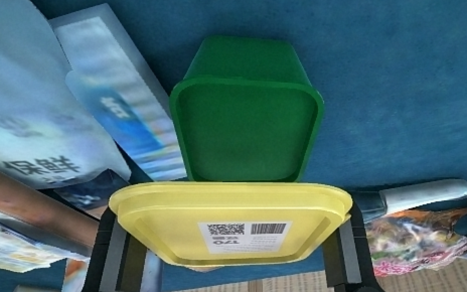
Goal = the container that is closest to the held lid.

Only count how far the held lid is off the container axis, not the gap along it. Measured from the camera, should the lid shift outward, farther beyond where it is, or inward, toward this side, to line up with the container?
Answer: Outward

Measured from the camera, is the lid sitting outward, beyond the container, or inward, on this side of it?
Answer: Inward

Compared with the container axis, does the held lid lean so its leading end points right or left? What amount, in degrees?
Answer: 0.7° left

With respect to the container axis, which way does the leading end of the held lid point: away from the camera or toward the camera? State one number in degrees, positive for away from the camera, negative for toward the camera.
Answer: -7.6

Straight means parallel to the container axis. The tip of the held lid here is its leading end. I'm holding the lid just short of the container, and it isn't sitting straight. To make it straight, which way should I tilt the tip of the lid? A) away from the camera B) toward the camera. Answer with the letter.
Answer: A

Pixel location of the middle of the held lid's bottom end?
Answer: (238, 230)

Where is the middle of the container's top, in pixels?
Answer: (247, 147)

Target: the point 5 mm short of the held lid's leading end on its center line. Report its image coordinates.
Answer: (238, 243)

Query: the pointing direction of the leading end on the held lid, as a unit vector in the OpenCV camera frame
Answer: [-0.04, -0.85, 0.52]

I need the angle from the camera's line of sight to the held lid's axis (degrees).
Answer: 74.7

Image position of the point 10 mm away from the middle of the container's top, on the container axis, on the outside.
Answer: (247, 162)

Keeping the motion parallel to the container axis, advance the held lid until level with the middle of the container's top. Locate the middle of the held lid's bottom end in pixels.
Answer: (240, 136)

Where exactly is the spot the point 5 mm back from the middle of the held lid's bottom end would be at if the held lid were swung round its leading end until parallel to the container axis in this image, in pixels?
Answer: (237, 242)
